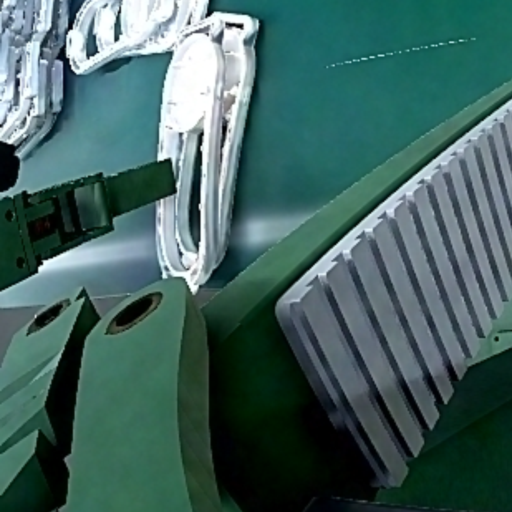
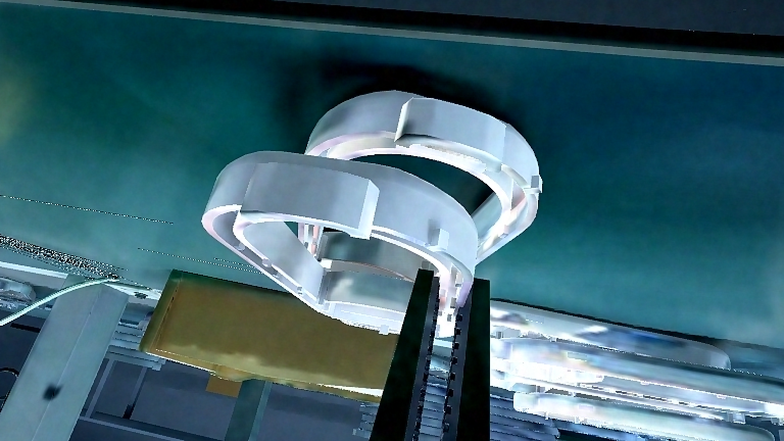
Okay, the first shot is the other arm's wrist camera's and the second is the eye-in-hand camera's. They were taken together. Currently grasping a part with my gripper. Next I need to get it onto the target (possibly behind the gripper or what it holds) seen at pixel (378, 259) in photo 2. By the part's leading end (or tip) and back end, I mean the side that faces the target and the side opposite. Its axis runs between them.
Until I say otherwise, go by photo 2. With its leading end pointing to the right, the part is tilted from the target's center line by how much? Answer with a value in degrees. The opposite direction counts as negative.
0
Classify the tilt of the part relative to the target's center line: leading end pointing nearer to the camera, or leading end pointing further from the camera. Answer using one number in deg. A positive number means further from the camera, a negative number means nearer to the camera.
-4
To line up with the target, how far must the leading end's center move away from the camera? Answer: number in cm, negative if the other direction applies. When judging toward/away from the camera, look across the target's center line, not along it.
1.12
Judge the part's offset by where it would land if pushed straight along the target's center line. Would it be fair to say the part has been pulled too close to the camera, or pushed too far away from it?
pulled
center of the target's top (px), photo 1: [203, 141]
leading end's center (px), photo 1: [196, 158]
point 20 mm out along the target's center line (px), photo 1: [181, 139]
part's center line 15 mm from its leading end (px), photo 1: [180, 156]
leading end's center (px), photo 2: [375, 263]
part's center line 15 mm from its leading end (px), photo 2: [366, 305]
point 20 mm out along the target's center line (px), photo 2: [367, 310]
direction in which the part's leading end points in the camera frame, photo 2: [0.19, -0.92, 0.34]
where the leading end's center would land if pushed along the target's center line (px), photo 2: [378, 249]
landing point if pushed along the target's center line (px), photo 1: [202, 159]
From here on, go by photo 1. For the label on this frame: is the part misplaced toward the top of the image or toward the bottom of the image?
Bottom
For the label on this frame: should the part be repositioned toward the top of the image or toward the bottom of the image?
Top
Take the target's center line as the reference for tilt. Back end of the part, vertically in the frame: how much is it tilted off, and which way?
4°, up
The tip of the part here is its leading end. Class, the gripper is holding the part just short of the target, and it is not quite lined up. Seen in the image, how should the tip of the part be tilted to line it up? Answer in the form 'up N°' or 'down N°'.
up 4°
